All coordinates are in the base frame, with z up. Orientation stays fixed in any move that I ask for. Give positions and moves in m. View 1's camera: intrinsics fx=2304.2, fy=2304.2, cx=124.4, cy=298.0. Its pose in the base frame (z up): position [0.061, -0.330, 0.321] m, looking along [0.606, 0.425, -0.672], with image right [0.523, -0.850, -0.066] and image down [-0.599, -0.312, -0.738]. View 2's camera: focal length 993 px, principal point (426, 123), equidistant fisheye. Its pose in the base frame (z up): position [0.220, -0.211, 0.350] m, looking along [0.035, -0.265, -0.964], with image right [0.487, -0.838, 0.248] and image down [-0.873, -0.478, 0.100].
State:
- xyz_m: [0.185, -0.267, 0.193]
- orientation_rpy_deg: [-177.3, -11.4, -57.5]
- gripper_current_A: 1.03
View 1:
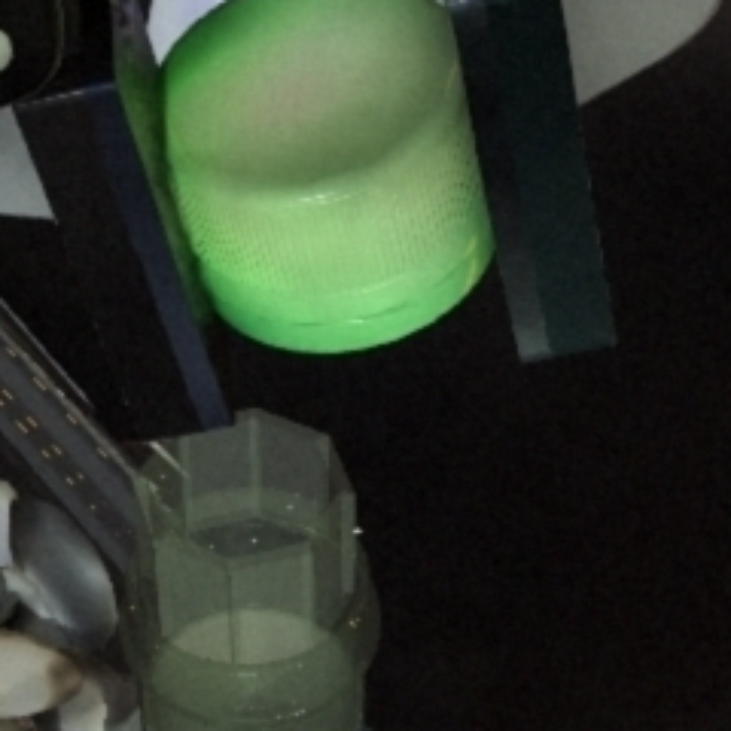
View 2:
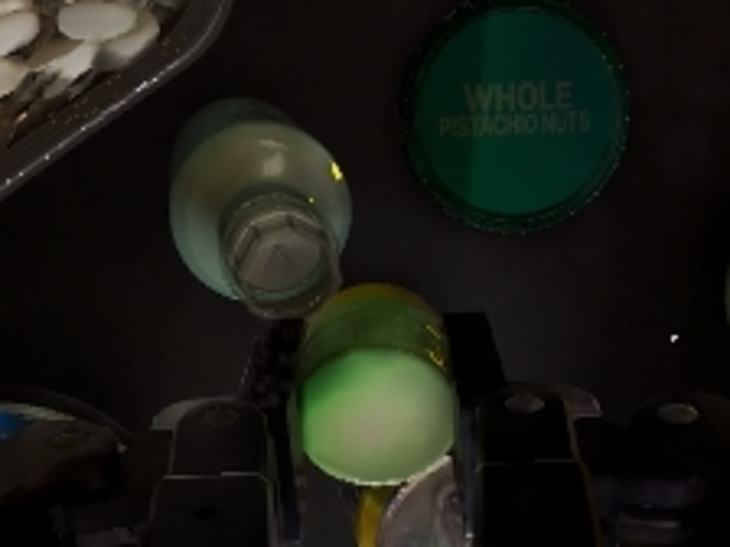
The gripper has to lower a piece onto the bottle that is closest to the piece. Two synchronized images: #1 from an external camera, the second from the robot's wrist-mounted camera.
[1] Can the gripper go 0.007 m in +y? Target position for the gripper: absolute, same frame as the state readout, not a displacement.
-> [0.185, -0.260, 0.193]
